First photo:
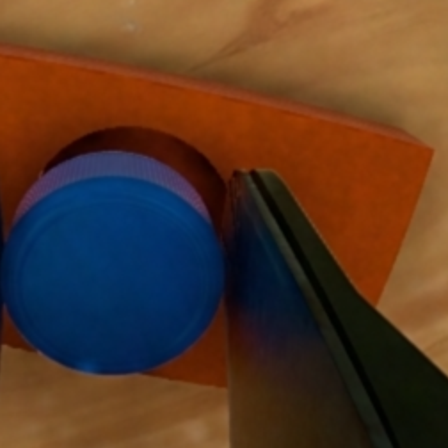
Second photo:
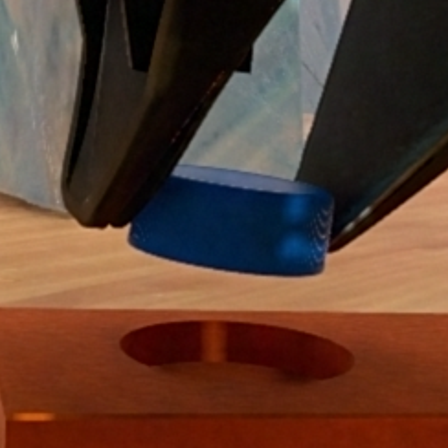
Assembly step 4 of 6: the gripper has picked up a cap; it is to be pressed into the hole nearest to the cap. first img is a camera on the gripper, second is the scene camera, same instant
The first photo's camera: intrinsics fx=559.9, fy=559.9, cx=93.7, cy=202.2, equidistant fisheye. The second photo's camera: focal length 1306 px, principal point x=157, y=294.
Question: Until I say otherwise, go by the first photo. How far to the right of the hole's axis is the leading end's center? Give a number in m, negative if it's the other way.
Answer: -0.0023
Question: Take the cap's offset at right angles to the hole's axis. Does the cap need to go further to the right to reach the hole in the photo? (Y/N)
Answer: Y
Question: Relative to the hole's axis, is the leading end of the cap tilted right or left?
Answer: left
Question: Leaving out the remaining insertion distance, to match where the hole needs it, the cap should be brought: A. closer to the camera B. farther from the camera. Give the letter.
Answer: B
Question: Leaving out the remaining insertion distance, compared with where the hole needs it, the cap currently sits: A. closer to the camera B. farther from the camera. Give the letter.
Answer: A
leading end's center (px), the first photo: x=111, y=250
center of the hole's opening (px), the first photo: x=129, y=228
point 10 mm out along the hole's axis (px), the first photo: x=126, y=254
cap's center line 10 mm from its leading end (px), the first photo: x=112, y=283
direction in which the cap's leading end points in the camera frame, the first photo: [0.03, -0.35, 0.93]
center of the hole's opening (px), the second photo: x=237, y=349
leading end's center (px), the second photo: x=225, y=255
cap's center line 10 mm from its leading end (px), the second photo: x=235, y=191
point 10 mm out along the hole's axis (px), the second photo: x=241, y=286
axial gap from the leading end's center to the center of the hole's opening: 0.0143 m
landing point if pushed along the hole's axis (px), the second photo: x=218, y=345
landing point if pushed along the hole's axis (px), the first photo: x=118, y=214
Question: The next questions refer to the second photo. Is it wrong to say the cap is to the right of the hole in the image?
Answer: Yes
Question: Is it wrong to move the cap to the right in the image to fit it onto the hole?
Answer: No
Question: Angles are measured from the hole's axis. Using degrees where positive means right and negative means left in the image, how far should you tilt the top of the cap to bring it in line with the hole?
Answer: -4.5°
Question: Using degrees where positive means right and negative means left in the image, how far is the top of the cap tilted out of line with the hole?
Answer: 4.5°
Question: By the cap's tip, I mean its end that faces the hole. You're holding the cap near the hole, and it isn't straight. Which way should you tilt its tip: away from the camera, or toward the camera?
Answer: away
